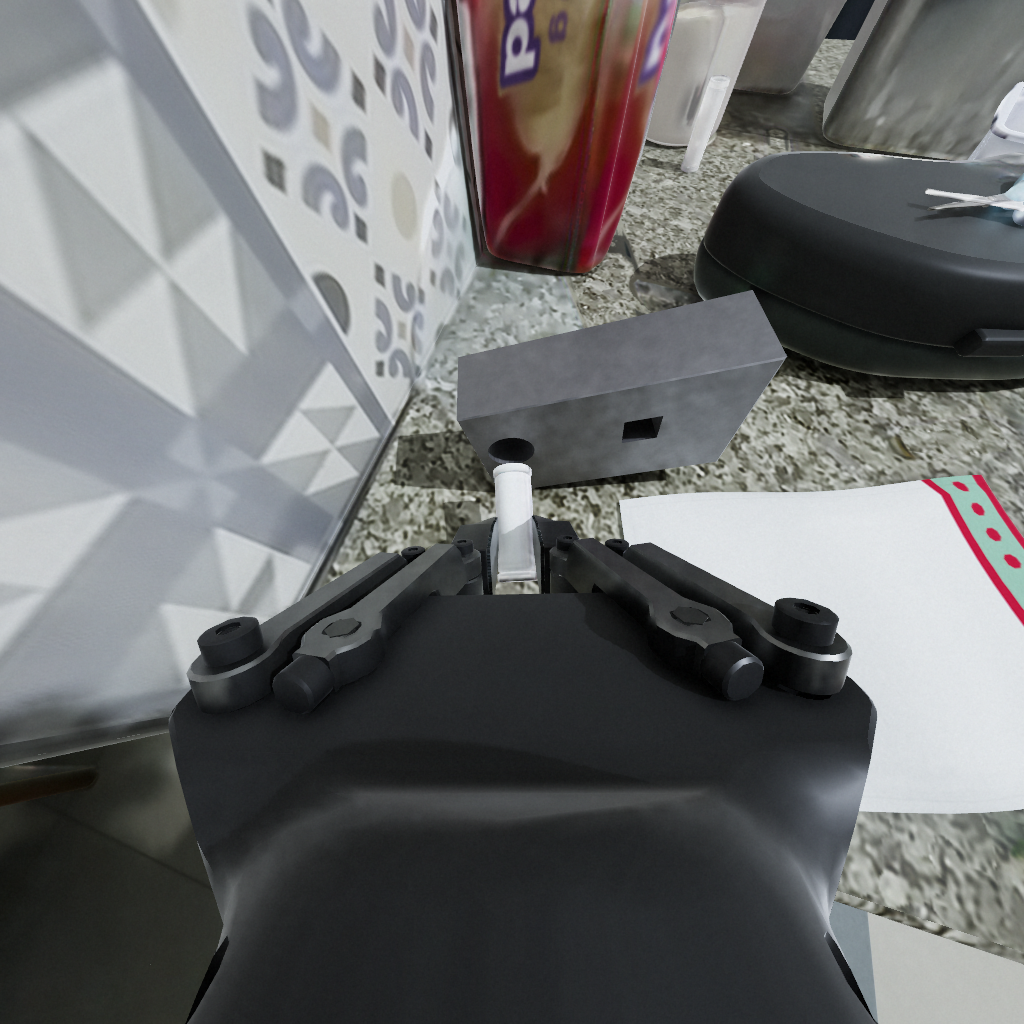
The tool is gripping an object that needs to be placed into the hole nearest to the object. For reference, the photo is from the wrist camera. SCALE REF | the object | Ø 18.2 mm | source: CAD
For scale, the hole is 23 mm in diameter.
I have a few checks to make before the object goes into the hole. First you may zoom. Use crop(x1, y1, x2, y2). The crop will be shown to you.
crop(410, 410, 630, 630)
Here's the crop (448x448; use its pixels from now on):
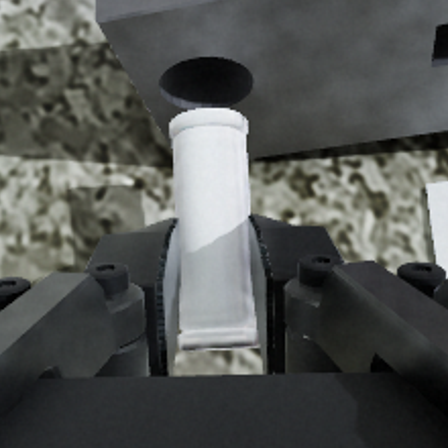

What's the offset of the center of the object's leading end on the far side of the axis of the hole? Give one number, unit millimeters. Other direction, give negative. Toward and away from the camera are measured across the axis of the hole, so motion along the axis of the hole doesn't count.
0.4

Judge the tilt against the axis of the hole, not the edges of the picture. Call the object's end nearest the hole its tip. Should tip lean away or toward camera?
away

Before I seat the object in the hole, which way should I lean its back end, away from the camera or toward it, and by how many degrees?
Toward the camera, by 10 degrees.

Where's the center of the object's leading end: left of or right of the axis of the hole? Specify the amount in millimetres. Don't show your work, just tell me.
0.0 mm

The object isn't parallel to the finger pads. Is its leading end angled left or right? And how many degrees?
left, 1°
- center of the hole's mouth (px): (206, 85)
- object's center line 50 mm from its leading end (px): (219, 335)
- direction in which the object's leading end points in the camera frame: [-0.05, -0.97, 0.23]
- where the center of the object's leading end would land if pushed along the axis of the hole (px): (206, 86)
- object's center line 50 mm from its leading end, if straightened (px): (218, 329)
